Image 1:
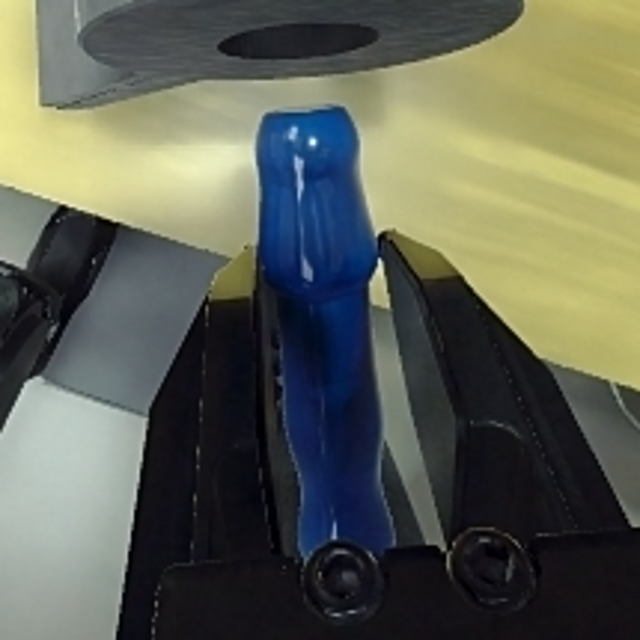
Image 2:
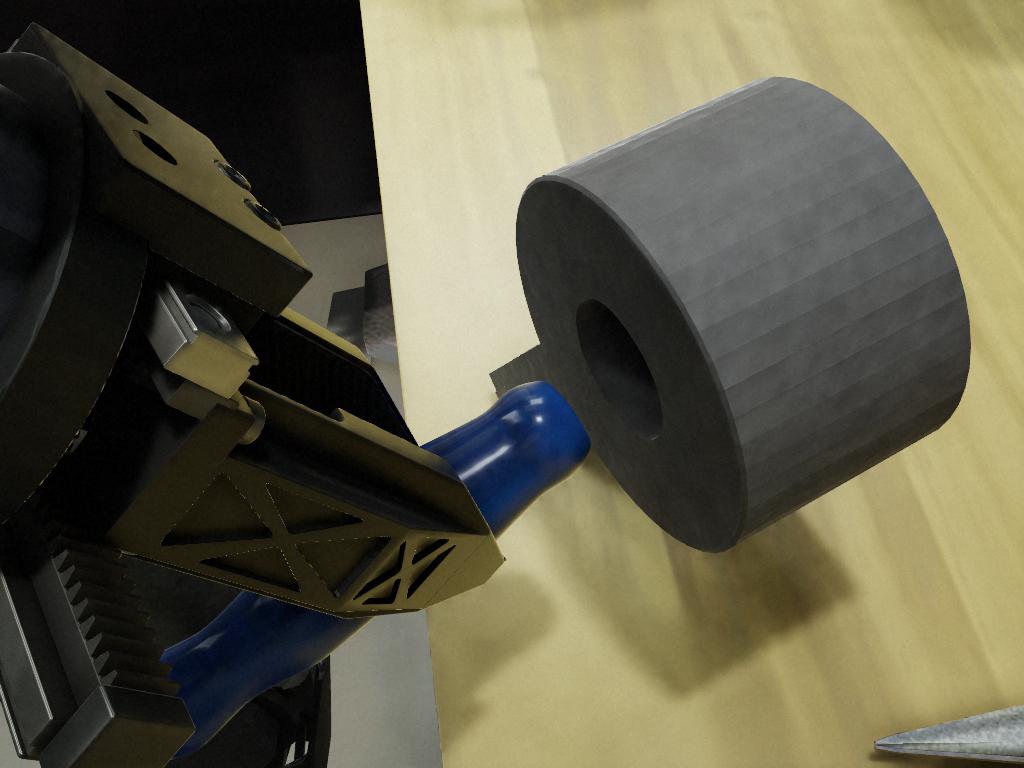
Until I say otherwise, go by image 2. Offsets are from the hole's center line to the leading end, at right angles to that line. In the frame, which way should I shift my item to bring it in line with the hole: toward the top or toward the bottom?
top
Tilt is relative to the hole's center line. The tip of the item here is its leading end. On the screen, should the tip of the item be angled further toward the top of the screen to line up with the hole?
No
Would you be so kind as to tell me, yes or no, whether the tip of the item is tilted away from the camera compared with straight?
No
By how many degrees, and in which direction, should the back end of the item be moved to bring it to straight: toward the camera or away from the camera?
8°, toward the camera
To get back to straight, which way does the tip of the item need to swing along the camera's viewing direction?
Away from the camera
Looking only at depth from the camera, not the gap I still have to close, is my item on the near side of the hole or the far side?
It's on the far side.
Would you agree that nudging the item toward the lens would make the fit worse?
No
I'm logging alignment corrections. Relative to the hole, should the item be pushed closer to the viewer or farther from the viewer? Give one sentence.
It should be pushed closer to the viewer.
